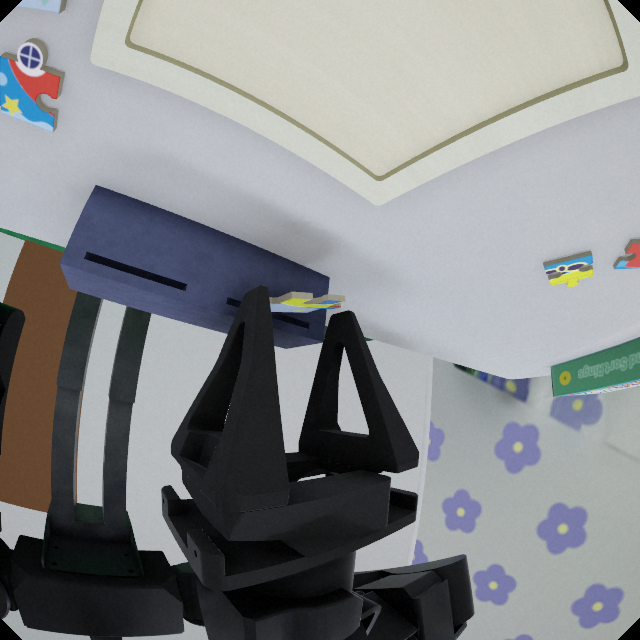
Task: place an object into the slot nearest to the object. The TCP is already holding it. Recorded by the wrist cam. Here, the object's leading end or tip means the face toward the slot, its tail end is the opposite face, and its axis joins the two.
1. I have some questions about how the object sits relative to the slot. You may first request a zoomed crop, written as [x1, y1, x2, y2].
[190, 230, 350, 390]
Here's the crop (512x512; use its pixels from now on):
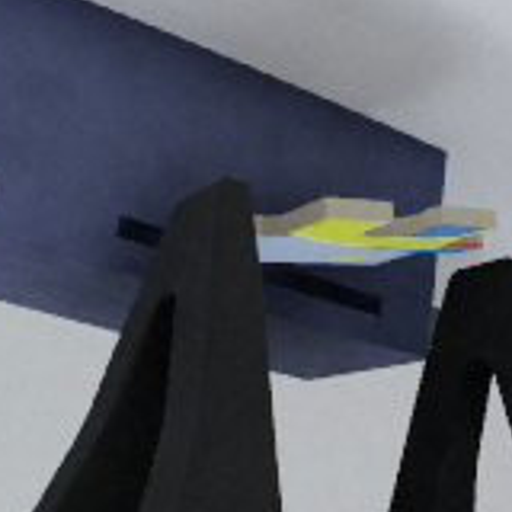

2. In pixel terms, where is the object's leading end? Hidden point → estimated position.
x=299, y=254

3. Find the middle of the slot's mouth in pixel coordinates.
x=258, y=269

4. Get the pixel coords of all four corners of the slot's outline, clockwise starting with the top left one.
x=120, y=214, x=382, y=297, x=380, y=316, x=115, y=236

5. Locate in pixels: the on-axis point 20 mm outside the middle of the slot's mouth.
x=330, y=242

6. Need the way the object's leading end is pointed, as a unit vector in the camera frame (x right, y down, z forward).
[-0.64, 0.16, 0.75]

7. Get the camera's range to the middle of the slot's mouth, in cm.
15.1 cm

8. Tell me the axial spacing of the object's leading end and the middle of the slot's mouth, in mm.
6 mm

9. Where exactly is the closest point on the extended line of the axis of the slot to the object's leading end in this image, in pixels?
x=280, y=261

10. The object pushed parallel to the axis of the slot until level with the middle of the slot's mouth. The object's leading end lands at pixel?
x=277, y=262

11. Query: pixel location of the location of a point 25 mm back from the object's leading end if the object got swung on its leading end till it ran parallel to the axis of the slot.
x=399, y=217

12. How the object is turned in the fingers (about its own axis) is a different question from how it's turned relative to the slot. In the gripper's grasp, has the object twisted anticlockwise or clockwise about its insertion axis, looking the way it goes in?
Anticlockwise

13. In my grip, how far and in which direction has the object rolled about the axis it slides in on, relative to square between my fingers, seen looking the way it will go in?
11° counterclockwise

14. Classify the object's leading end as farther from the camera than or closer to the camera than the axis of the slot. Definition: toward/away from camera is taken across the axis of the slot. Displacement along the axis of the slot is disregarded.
Farther

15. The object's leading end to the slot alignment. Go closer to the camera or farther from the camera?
Closer

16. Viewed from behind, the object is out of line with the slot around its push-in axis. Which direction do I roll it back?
Clockwise

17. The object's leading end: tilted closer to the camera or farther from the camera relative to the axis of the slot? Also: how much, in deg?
0 degrees

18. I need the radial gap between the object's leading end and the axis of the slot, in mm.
4 mm
